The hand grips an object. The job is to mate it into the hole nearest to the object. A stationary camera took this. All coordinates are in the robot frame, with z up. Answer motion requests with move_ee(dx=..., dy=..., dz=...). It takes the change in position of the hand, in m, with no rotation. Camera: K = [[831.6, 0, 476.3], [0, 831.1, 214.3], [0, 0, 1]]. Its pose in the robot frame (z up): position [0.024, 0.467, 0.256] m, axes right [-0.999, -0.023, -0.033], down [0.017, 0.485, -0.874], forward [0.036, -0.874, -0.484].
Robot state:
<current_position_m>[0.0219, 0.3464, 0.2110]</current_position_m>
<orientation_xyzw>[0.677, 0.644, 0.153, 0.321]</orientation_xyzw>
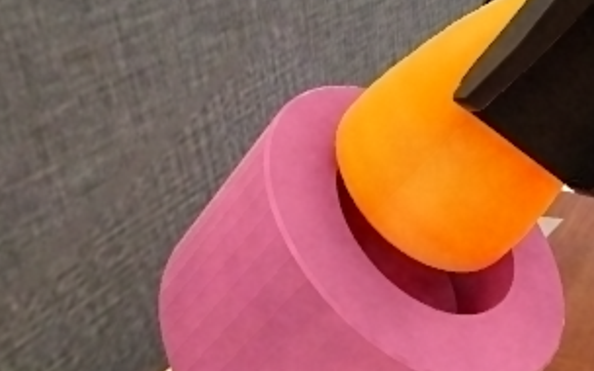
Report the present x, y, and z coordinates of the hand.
[0.0219, 0.3464, 0.2110]
